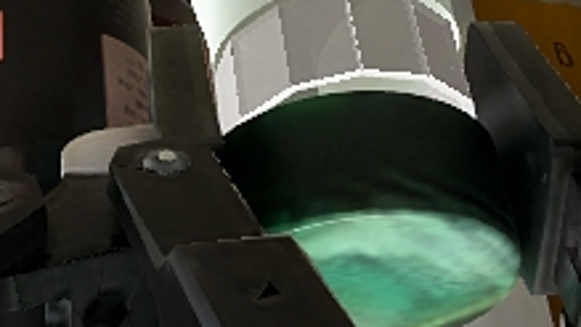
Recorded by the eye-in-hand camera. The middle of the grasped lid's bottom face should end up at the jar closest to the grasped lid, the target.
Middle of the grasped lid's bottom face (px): (343, 175)
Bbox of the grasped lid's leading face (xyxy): [193, 86, 496, 248]
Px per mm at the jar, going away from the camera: 3.8
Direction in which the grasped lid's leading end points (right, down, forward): [-0.03, -0.78, 0.62]
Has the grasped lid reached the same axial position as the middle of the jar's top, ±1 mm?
No
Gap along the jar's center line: 6.2 mm
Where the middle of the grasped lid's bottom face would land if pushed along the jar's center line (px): (336, 138)
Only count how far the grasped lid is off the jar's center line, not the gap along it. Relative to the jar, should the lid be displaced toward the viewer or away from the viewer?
Away from the viewer
